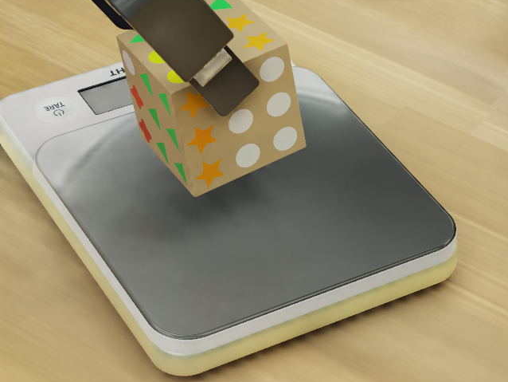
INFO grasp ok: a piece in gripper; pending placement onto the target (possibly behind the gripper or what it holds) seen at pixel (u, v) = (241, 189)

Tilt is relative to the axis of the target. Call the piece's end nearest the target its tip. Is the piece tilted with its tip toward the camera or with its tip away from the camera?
It's tilted 2° with its tip toward the camera.
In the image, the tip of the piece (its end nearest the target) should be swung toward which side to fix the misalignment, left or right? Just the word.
left
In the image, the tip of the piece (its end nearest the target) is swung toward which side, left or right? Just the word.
right
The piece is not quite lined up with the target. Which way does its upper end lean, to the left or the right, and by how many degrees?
To the left, 10°
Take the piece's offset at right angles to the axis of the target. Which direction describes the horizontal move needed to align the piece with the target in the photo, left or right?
Right
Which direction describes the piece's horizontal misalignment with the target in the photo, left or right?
Left
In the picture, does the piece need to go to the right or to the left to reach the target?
It needs to go to the right.
